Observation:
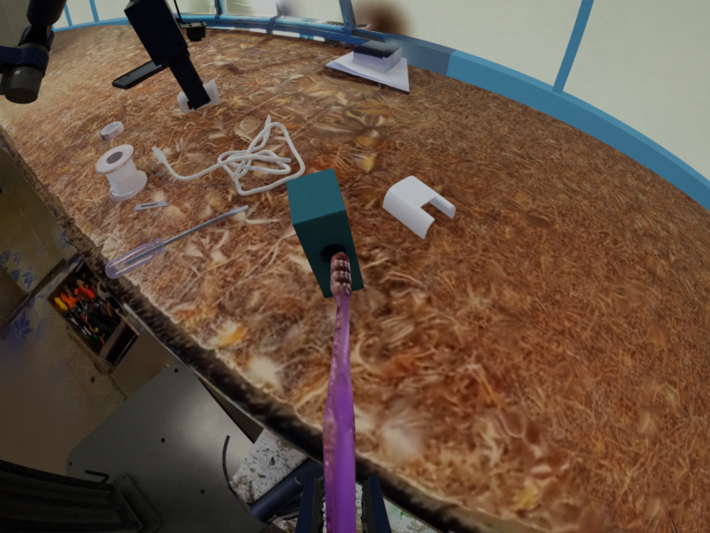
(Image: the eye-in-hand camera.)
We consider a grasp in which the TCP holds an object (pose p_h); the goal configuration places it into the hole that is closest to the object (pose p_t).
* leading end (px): (340, 255)
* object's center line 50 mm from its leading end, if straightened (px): (358, 325)
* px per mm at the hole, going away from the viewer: 0.9
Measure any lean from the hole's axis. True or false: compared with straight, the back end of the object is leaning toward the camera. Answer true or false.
true
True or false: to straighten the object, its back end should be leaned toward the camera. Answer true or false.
false
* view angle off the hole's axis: 53°
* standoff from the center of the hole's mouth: 4.3 mm
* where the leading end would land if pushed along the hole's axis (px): (338, 250)
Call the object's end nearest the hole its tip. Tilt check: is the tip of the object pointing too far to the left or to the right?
right
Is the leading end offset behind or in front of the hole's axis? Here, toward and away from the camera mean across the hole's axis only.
in front
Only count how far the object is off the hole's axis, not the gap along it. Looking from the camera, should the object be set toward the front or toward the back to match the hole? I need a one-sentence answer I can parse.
It should be set toward the back.
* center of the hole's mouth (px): (332, 253)
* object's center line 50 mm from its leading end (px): (340, 323)
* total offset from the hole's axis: 4.8 mm
